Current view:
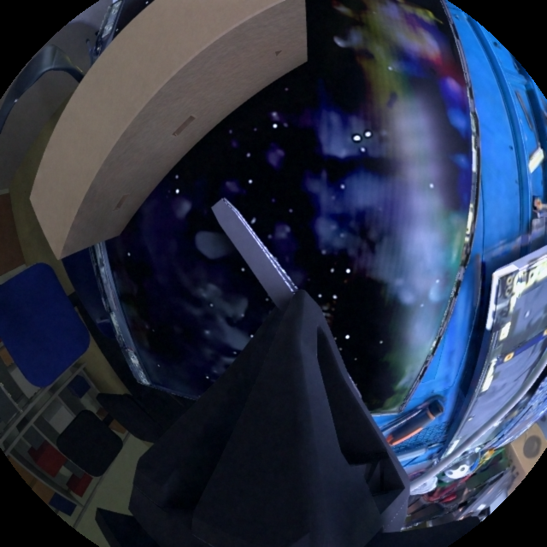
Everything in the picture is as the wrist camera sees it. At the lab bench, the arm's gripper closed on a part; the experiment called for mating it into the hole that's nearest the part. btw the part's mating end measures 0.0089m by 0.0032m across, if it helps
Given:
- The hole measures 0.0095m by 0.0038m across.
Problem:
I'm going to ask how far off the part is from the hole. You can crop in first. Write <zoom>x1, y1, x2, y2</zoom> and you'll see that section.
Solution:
<zoom>110, 100, 320, 310</zoom>
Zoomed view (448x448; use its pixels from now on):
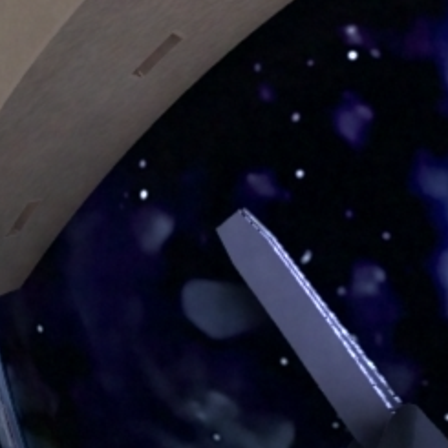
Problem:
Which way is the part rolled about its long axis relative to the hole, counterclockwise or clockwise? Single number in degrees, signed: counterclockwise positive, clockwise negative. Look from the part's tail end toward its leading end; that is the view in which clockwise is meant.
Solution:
10
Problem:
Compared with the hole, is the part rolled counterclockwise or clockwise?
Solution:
Counterclockwise
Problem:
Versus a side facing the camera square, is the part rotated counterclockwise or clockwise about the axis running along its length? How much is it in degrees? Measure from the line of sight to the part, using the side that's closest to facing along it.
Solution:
Counterclockwise, 30°
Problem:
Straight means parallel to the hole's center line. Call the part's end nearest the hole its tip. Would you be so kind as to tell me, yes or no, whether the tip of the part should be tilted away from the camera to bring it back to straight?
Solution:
Yes
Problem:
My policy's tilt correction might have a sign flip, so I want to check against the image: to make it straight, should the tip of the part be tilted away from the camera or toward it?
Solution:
The tip should be tilted away from the camera.
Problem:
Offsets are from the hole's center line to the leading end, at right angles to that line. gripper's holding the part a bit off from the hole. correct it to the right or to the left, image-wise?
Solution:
to the right
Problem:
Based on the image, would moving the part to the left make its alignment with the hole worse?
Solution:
Yes
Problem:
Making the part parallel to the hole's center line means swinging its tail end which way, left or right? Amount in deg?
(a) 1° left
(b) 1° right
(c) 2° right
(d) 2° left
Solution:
c
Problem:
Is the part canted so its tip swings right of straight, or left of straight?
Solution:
Right
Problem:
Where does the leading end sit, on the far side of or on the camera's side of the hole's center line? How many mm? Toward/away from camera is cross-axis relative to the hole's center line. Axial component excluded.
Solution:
Far side, 4.2 mm
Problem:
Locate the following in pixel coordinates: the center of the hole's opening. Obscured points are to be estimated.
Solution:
(157, 55)
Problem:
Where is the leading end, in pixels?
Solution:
(230, 218)
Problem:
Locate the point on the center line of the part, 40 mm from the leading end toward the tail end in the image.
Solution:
(370, 408)
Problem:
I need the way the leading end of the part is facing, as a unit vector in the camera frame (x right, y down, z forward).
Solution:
[-0.56, -0.77, -0.29]
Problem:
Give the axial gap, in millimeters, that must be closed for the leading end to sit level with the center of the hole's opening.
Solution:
30.0 mm
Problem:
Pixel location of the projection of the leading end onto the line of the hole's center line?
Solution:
(263, 187)
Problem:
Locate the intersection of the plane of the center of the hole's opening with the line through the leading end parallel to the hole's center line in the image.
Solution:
(130, 91)
